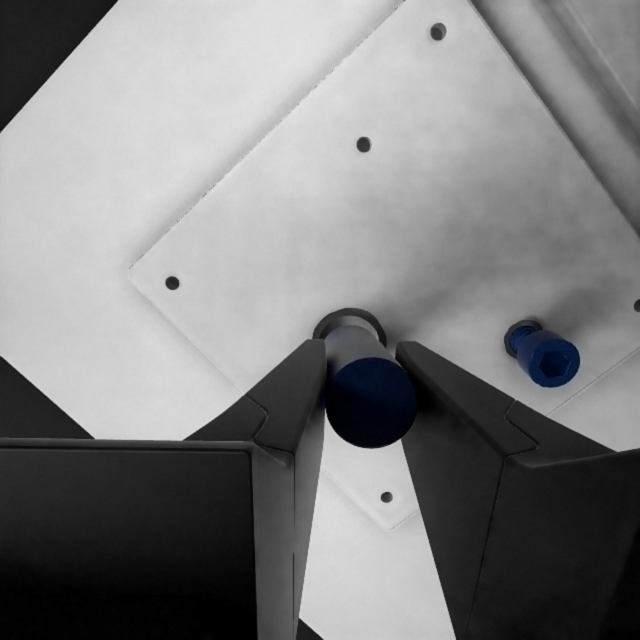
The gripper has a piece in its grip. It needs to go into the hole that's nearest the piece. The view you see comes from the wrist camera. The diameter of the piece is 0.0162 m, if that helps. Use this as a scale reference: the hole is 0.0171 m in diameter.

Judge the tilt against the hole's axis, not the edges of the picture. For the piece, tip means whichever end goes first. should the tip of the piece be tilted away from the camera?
no

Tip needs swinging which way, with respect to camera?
Toward the camera.

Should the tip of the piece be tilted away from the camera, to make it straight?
No

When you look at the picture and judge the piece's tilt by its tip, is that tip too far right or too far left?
The tip is too far left.

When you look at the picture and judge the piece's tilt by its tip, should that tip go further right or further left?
The tip should go further right.

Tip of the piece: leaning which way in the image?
Left
